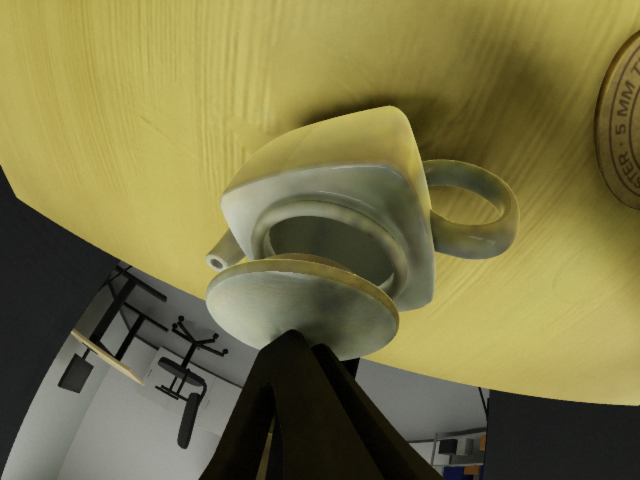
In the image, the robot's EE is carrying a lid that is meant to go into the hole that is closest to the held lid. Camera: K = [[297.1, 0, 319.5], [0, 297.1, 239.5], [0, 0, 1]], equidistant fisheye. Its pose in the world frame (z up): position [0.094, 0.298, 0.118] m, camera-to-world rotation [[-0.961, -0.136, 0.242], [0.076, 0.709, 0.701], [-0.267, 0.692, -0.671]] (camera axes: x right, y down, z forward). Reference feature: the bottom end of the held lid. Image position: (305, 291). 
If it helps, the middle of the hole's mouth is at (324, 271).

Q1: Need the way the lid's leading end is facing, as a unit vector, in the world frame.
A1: [0.16, -0.04, -0.99]

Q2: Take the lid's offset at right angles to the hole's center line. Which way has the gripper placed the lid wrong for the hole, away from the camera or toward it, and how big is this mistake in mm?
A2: Away from the camera, 7.6 mm.

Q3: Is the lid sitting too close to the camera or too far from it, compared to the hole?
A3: Too far

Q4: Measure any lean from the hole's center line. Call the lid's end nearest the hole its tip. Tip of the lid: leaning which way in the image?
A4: Left

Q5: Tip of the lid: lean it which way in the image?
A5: Right

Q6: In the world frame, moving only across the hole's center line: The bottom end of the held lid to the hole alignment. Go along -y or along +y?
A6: -y

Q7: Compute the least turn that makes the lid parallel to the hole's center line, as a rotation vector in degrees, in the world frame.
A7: [2, 9, 0]
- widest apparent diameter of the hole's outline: 140 px
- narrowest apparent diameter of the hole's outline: 86 px
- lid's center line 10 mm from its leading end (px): (300, 319)
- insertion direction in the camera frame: [0.27, -0.69, 0.67]
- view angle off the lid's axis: 58°
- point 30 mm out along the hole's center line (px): (291, 365)
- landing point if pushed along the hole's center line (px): (309, 281)
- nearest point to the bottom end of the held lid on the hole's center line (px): (320, 281)
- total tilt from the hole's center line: 9°
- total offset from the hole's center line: 8.3 mm
